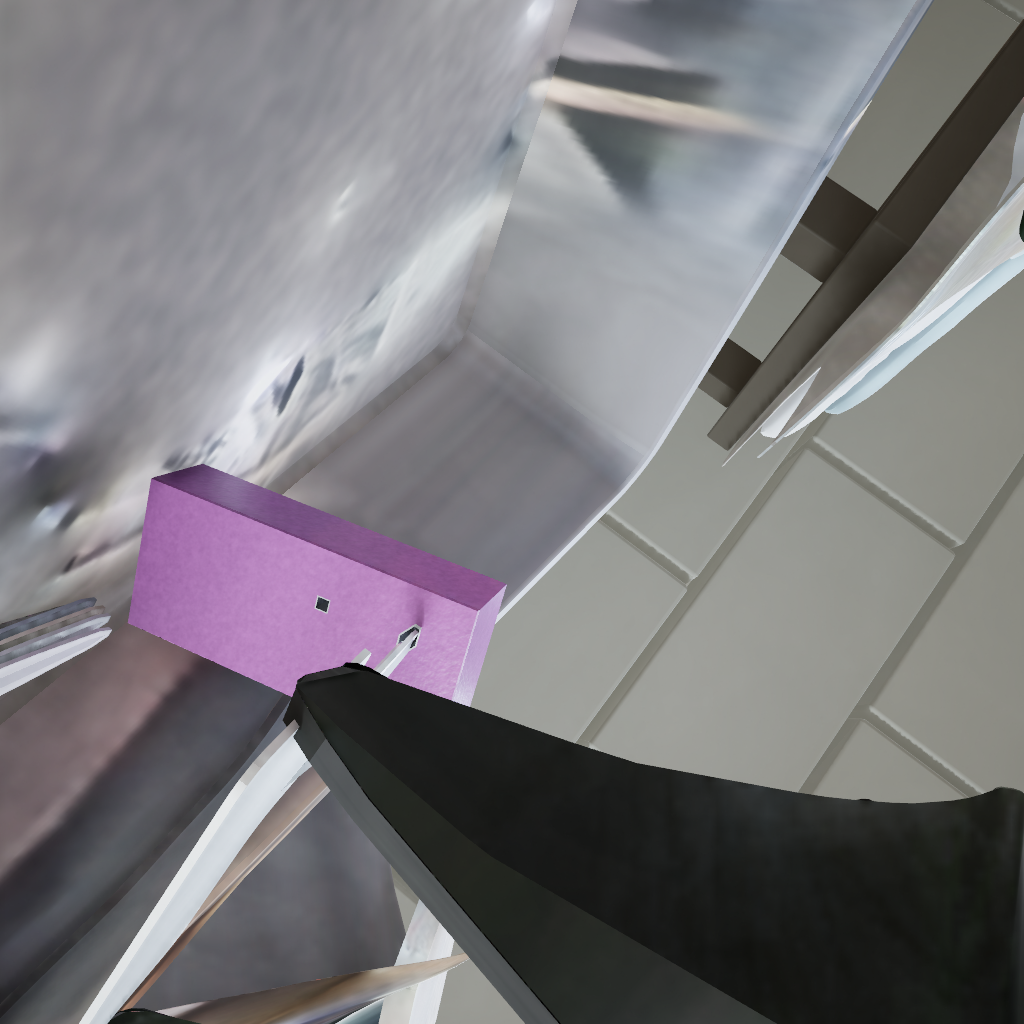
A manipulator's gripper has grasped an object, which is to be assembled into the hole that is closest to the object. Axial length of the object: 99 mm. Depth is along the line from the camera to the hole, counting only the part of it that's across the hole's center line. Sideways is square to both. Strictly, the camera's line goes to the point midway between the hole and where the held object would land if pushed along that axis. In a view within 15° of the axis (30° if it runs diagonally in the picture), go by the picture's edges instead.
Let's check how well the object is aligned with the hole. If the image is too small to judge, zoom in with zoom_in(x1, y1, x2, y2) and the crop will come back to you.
zoom_in(350, 570, 460, 680)
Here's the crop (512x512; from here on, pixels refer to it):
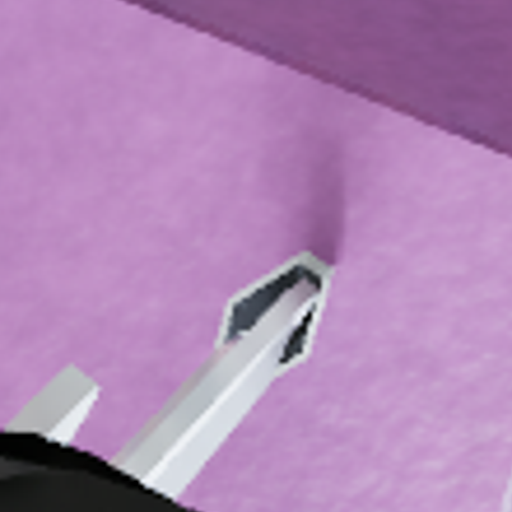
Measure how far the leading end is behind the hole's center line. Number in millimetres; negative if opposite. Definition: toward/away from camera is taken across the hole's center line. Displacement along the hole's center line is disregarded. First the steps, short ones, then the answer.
Leading end at (301, 300), hole at (268, 328)
Gap along the axis ≈ 0.4 mm
Pushed straight in, it lands at (304, 297)
Its miss has a component of 47.7 px toward the viewer
Scale that way ≈ 18.79 px/mm
Offset = 47.7 / 18.79 = 2.5 mm
=> -2.5
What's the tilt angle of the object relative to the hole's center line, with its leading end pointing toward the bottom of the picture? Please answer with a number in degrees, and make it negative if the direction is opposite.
-4
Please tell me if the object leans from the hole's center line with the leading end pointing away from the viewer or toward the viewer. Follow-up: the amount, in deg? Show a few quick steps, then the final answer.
Leading end at (301, 300)
10 mm back along its center line: (225, 385)
If it were straight, that would be at (208, 380)
The difference has a component of 9.1 px toward the viewer
At about 19.63 px/mm, that's 9.1 / 19.63 = 0.5 mm
Its tail end leans asin(0.5 / 10) = 3° that way, so its leading end points away from the viewer
=> away, 3°
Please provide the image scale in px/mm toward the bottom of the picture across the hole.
21.8
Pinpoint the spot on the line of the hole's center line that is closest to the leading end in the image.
(264, 331)
